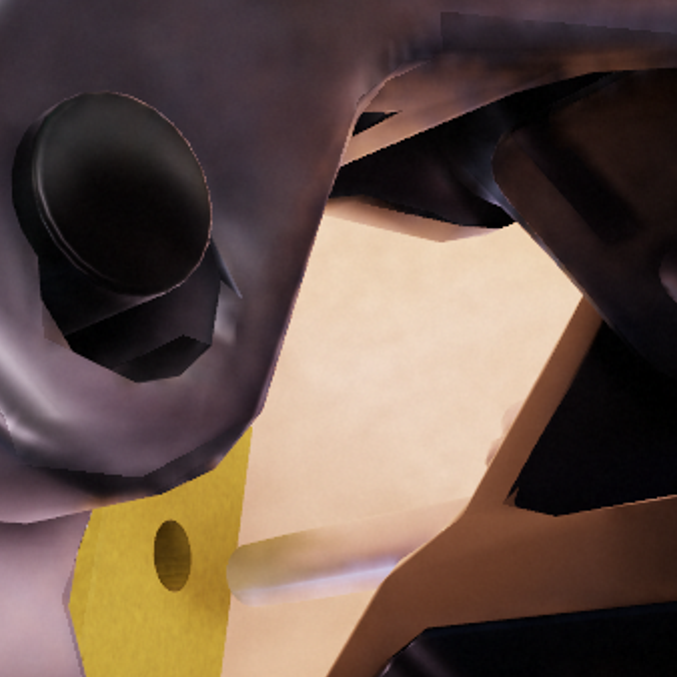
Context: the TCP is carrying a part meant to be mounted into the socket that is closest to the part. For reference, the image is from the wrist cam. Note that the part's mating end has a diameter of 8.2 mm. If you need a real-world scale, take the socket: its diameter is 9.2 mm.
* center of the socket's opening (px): [172, 555]
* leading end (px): [251, 575]
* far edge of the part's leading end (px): [276, 572]
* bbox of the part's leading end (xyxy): [225, 543, 276, 607]
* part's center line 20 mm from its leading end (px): [359, 555]
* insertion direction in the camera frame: [-0.88, 0.13, 0.45]
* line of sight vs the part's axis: 38 degrees
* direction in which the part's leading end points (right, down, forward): [-0.61, 0.23, 0.76]
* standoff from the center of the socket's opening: 11.1 mm
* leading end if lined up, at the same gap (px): [250, 550]
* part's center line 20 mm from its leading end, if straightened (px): [402, 565]
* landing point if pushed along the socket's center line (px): [173, 580]

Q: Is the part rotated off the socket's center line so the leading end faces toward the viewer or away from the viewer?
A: away

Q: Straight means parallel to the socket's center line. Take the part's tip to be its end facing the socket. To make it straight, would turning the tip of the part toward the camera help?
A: Yes

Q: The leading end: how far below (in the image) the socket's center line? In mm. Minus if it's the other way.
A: 3.0

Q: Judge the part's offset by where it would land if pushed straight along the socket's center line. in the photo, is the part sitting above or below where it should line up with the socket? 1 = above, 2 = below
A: 2

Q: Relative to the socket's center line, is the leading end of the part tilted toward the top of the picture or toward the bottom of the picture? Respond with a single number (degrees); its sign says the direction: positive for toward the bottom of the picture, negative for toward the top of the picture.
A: 4
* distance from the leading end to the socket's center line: 3.0 mm
